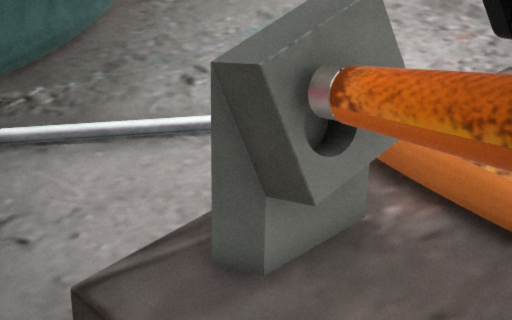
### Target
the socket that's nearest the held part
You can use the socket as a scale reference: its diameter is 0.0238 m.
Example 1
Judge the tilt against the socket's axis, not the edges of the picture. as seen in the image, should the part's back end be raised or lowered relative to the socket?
it should be raised.

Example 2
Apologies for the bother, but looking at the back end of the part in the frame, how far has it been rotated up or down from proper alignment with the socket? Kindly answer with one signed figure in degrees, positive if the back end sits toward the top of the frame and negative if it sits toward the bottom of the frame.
-4°

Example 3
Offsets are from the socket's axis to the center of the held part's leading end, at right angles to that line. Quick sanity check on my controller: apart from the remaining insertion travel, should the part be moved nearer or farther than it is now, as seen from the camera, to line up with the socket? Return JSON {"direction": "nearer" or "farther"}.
{"direction": "farther"}

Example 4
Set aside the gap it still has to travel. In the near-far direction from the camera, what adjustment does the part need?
Move it farther from the camera.

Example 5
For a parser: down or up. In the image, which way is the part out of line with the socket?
up

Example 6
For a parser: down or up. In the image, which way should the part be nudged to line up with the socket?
down

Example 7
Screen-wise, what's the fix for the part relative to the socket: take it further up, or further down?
Take it further down on the screen.

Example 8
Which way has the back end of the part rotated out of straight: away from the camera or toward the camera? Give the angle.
Away from the camera, 5°

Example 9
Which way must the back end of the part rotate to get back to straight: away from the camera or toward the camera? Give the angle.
Toward the camera, 5°
